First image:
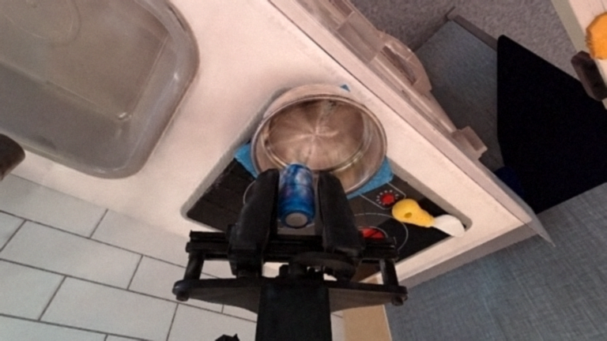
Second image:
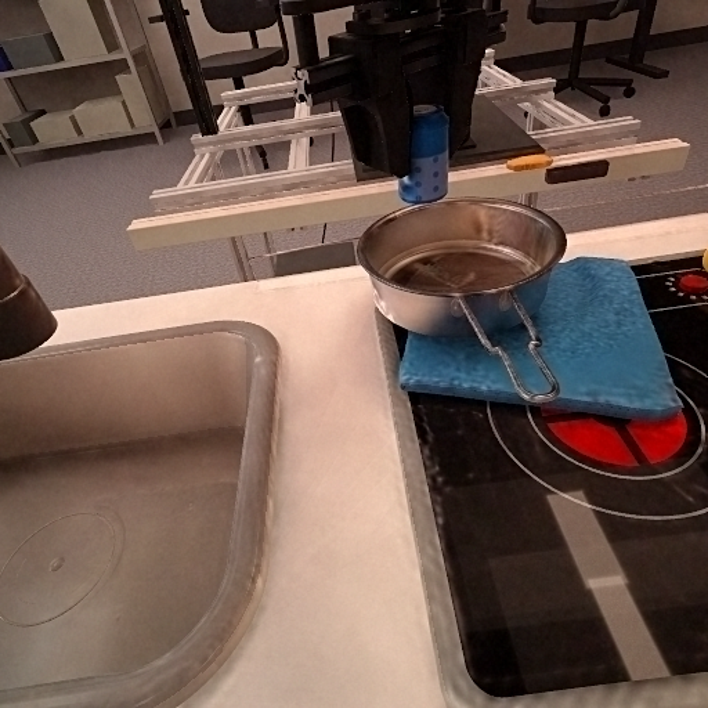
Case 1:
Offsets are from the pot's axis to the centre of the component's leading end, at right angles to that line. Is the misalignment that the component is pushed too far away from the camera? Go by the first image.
No
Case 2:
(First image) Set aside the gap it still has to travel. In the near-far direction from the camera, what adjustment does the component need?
Move it farther from the camera.
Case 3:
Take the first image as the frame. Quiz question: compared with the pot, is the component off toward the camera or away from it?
Toward it
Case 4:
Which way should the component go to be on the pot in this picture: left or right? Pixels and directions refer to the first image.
right
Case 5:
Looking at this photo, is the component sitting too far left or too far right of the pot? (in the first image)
It's sitting too far left.
